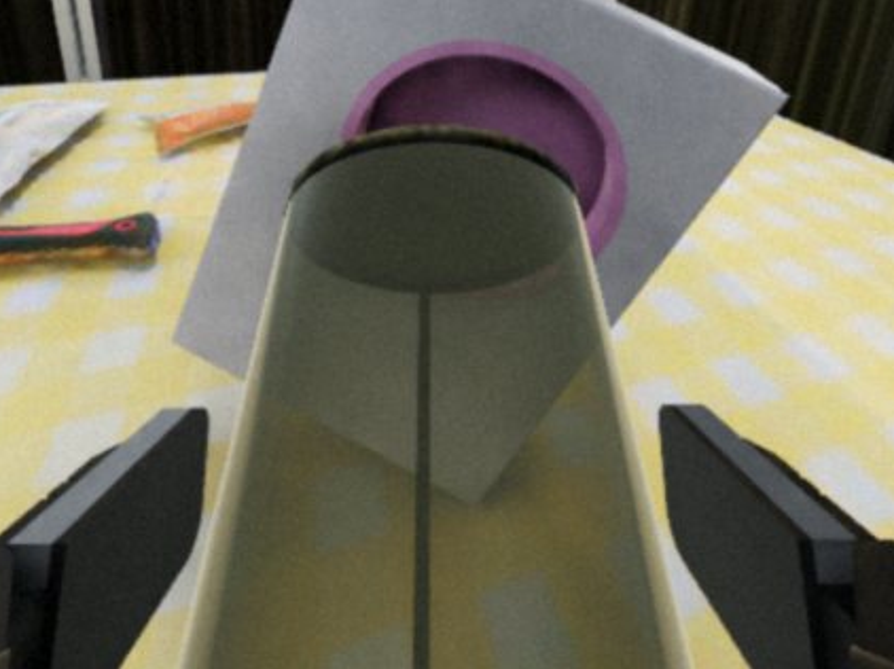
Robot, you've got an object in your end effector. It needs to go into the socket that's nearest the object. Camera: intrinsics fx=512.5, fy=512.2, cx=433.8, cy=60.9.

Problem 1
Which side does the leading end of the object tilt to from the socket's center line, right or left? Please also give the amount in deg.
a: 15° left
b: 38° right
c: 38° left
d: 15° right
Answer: a

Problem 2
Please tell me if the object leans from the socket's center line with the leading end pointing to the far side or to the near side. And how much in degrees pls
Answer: near side, 25°

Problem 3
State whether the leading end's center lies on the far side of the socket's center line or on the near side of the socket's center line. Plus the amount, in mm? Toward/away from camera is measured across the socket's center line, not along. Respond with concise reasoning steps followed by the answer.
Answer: Leading end at (433, 216), socket at (475, 180)
Gap along the axis ≈ 21.6 mm
Pushed straight in, it lands at (445, 179)
Its miss has a component of 7.9 px to the far side
Scale that way ≈ 2.72 px/mm
Offset = 7.9 / 2.72 = 2.9 mm
=> far side, 2.9 mm
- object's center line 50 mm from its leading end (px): (434, 425)
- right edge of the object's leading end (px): (572, 225)
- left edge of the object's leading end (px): (288, 207)
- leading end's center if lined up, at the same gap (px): (467, 217)
